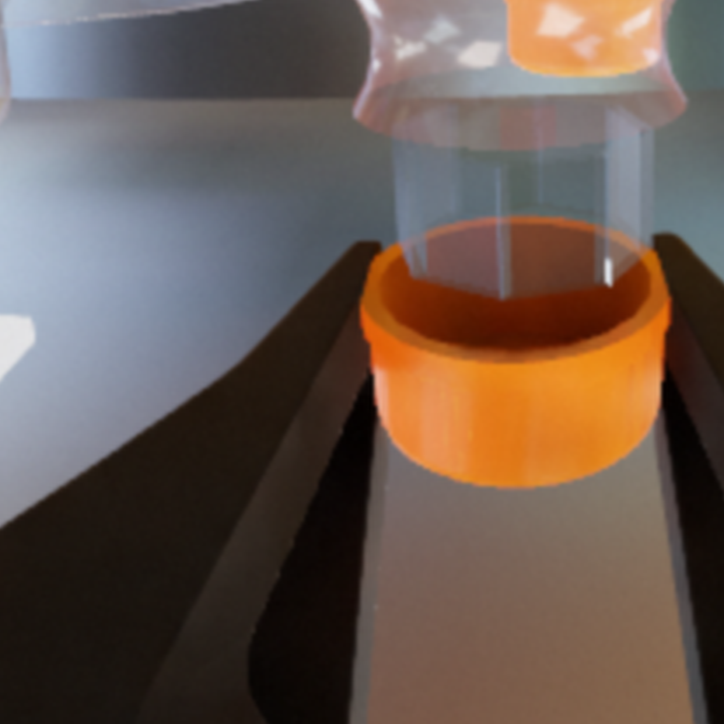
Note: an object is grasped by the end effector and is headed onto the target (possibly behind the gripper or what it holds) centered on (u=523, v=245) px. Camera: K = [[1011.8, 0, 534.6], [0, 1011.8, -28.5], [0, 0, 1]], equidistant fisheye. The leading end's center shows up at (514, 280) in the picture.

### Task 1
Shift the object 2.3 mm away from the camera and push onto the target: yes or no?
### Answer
No. Tilt the object's back end 4 deg towards the camera, pivoting on its leading end. Then make that move, and slide it straight on.
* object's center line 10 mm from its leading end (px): (517, 361)
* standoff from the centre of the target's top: 2.8 mm
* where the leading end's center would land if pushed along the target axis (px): (514, 254)
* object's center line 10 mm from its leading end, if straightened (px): (517, 365)
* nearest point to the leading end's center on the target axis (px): (523, 270)
